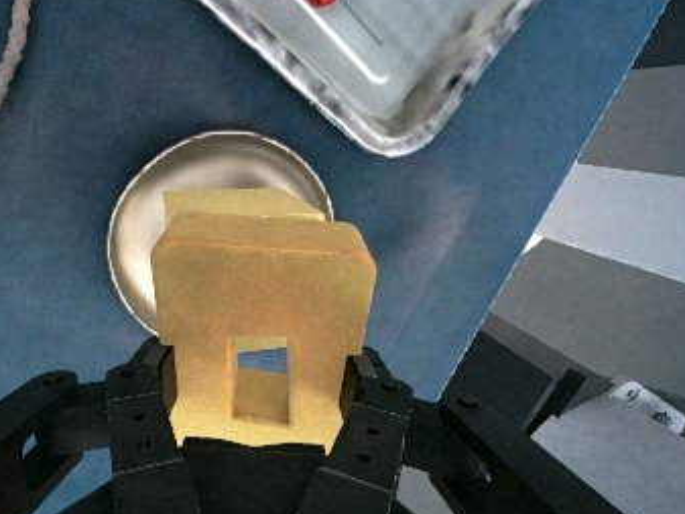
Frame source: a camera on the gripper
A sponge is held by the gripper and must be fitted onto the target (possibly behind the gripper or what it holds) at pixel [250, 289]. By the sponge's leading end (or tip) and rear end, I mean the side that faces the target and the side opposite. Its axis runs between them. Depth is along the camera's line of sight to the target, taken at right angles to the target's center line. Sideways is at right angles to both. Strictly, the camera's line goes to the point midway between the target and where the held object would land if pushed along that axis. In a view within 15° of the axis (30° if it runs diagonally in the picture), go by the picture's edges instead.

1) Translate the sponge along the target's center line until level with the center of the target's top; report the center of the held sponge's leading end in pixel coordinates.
[246, 304]

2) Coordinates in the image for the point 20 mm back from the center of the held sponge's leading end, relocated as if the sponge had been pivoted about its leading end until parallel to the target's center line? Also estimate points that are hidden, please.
[274, 359]

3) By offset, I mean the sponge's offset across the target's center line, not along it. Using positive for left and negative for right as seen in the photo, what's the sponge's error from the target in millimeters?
+5 mm

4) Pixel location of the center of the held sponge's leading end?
[260, 332]

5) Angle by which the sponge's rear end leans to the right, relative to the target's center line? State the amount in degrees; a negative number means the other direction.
-17

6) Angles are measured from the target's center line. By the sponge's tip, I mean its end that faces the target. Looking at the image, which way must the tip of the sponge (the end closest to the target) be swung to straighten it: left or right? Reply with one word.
left

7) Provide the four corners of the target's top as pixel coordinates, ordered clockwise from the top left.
[168, 219], [326, 212], [314, 344], [178, 361]

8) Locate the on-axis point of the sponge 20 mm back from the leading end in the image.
[258, 364]

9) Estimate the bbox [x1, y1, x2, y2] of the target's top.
[168, 212, 326, 361]

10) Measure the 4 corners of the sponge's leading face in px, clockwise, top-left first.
[171, 209], [361, 217], [327, 425], [186, 416]

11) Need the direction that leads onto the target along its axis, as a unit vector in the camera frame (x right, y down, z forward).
[-0.24, -0.39, 0.89]

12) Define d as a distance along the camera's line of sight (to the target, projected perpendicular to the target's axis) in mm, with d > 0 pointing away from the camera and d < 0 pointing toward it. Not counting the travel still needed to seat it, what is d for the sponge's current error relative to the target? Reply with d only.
6

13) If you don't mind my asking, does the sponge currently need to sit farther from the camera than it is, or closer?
closer
